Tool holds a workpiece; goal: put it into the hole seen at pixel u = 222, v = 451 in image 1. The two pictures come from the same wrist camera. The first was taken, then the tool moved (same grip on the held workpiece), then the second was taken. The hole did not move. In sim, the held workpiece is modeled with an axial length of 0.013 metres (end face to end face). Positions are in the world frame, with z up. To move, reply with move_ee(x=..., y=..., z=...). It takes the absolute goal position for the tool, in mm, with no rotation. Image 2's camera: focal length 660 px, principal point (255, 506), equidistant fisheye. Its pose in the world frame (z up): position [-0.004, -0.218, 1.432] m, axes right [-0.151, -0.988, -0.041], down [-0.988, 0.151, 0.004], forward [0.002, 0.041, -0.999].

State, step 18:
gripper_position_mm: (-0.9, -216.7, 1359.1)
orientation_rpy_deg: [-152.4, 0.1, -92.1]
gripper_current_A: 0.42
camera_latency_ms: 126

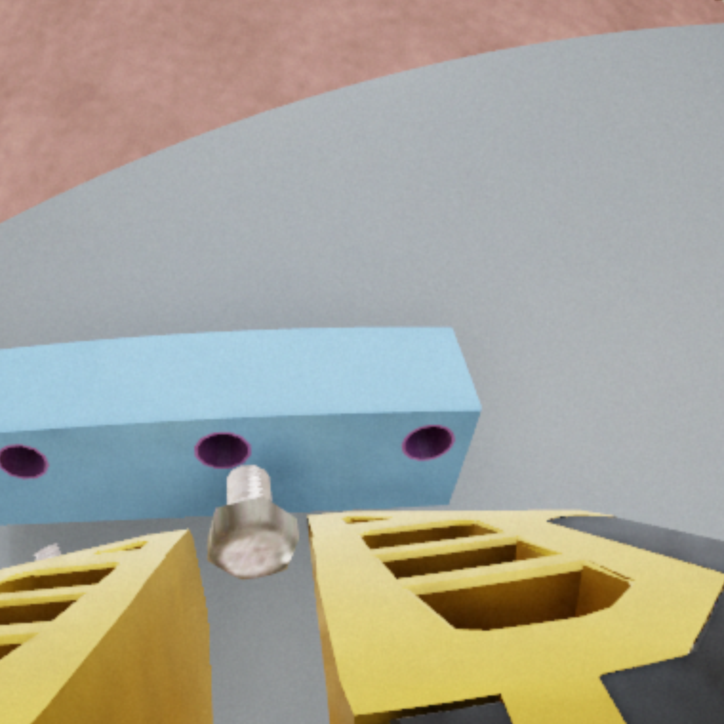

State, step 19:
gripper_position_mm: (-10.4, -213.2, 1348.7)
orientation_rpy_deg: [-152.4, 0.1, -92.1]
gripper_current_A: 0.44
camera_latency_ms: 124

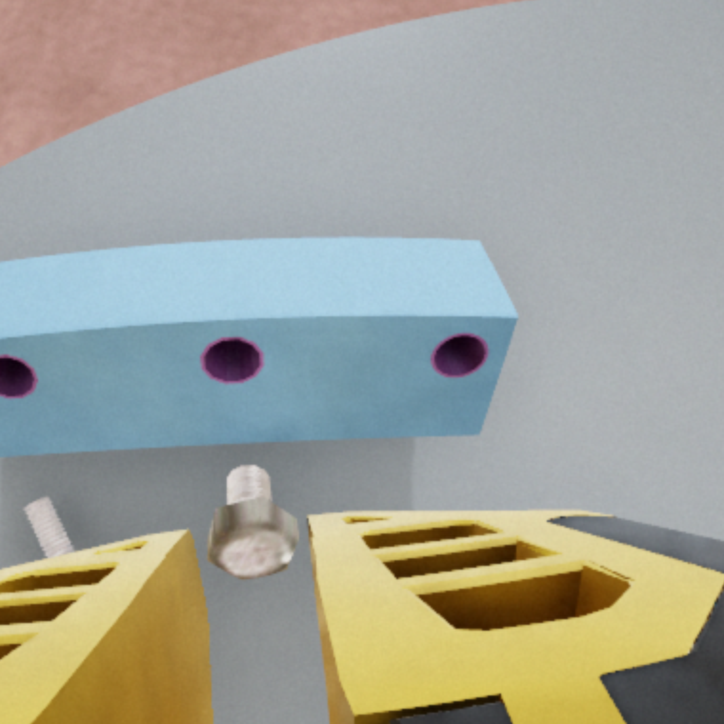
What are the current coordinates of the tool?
(-10.4, -213.2, 1348.7)
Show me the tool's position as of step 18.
(-0.9, -216.7, 1359.1)
